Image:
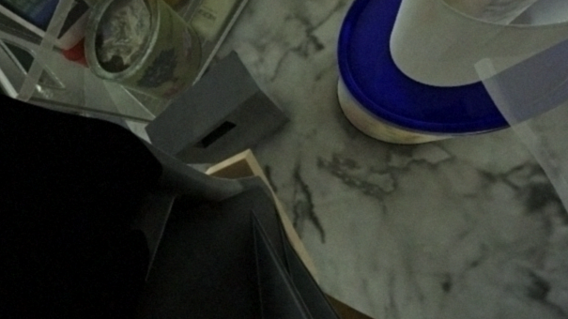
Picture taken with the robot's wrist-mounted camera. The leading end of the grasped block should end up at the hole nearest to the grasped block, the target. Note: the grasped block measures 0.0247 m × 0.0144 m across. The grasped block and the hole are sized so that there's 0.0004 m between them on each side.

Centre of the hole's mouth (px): [214, 135]
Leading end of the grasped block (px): [225, 163]
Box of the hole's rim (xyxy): [191, 120, 237, 148]
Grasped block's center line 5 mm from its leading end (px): [230, 171]
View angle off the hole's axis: 70 deg
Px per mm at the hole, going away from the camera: 0.6
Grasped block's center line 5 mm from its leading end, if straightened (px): [230, 172]
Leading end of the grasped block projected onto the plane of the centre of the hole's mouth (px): [206, 128]

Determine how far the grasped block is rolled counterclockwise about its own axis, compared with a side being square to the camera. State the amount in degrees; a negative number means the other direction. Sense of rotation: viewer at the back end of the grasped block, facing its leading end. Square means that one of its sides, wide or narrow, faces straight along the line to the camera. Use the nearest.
23

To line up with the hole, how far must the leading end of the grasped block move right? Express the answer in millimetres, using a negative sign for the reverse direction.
2.1

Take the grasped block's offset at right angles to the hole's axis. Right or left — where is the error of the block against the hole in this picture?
Left

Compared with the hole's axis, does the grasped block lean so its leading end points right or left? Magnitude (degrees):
Left, 1 deg

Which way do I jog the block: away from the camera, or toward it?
away

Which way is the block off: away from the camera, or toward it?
toward

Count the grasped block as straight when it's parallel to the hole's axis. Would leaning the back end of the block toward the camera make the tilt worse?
No

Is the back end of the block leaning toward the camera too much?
No
